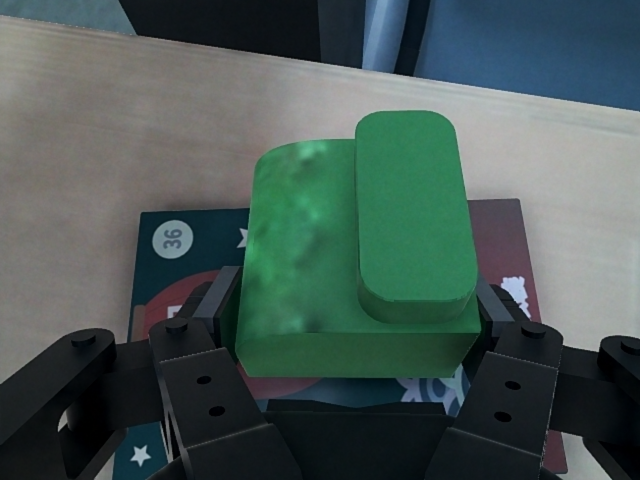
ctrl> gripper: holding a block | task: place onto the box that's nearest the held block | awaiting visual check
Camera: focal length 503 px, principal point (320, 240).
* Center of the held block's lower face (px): (347, 285)
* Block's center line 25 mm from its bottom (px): (348, 248)
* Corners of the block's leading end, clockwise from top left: (262, 210), (432, 209), (452, 378), (247, 377)
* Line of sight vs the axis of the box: 10 deg
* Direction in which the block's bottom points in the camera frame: [0.04, 0.52, 0.85]
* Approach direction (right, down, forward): [0.04, 0.33, 0.94]
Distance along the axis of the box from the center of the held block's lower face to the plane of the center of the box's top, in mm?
Hard to tell when looking along the axis: probably 0 to 18 mm. A side view would help.
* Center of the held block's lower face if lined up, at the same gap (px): (330, 323)
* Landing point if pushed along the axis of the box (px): (347, 293)
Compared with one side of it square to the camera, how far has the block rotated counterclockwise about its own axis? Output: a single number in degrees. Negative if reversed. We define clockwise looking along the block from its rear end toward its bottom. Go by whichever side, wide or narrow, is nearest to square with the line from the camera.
2
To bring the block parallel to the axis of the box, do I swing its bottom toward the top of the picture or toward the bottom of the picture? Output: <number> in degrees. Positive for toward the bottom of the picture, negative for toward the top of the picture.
-12
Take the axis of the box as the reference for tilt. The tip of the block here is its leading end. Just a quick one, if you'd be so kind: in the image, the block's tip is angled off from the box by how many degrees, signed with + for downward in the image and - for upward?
+12°
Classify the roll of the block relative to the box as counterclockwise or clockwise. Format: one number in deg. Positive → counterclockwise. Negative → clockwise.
-2
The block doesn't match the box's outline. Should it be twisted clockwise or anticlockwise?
anticlockwise
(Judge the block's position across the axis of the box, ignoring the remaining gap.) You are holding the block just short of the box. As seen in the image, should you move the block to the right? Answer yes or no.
No
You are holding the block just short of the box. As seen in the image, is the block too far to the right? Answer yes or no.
Yes
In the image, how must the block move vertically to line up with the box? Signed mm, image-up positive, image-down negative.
-13 mm
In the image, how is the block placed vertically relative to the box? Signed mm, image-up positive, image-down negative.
+13 mm
